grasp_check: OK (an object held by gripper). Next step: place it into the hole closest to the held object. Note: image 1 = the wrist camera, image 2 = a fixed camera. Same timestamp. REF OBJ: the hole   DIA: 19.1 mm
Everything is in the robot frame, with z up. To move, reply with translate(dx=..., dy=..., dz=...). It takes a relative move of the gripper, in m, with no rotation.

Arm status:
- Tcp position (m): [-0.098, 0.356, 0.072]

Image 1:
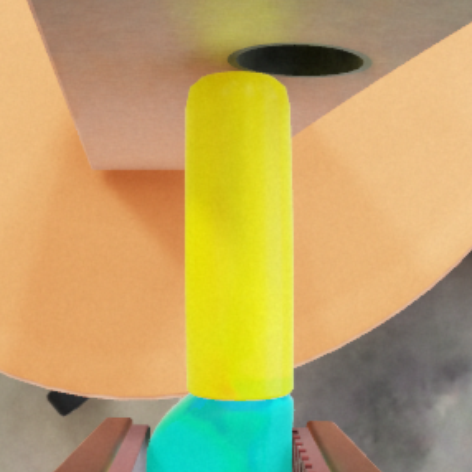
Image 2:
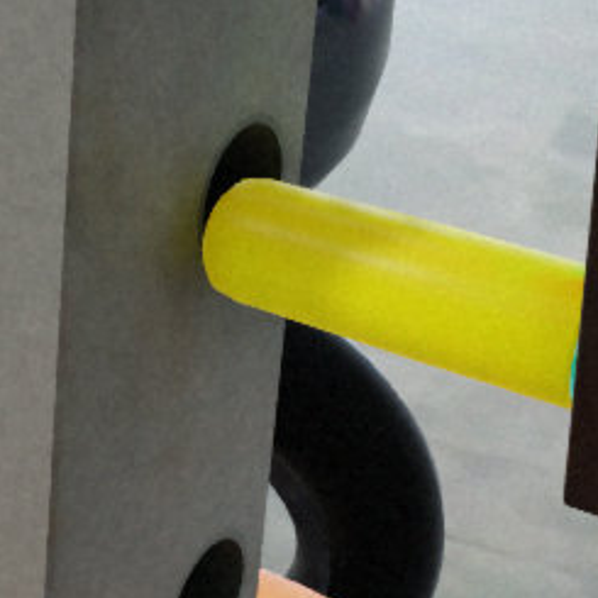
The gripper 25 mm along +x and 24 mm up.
translate(dx=0.025, dy=0.000, dz=0.024)
